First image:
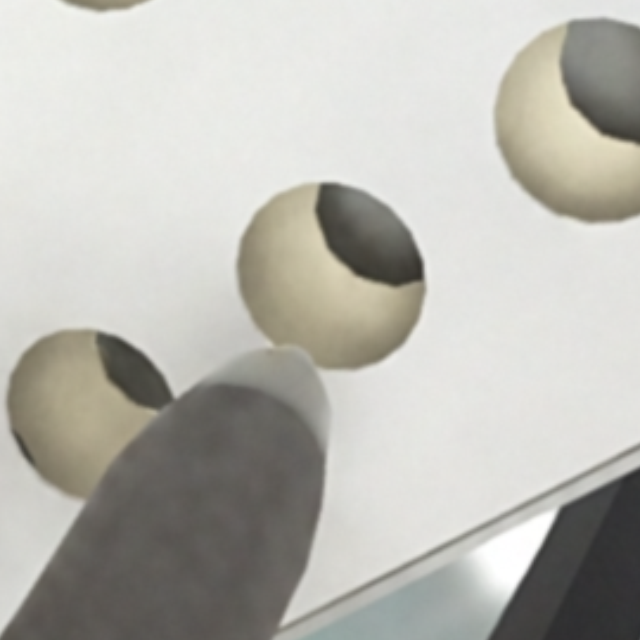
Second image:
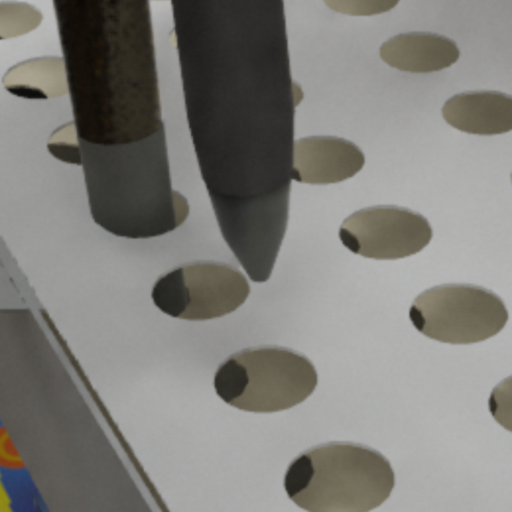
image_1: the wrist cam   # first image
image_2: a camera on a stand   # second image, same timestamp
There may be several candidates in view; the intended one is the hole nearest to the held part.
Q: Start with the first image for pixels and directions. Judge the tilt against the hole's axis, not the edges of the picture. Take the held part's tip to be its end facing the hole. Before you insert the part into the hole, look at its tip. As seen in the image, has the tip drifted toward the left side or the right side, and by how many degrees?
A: The left side, 5.1 degrees
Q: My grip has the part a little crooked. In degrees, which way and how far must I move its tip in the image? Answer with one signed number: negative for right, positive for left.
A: -5.1°
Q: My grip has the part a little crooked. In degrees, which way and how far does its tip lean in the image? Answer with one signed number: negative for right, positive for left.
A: 5.1°
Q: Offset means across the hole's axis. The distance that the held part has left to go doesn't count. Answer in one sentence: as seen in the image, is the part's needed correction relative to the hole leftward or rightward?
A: Its needed correction is leftward.
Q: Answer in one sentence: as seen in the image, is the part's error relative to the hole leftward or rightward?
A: Its error is rightward.
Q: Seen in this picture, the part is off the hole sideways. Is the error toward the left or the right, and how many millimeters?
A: Toward the right, 3 mm
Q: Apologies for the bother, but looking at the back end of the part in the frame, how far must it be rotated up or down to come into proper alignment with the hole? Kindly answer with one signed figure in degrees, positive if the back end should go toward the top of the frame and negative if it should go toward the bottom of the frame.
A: +1.7°
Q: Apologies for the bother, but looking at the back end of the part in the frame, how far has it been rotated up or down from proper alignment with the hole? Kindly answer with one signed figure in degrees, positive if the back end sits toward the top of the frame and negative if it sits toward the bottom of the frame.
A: -1.7°
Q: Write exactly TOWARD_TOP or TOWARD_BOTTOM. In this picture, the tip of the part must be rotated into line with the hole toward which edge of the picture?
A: TOWARD_BOTTOM
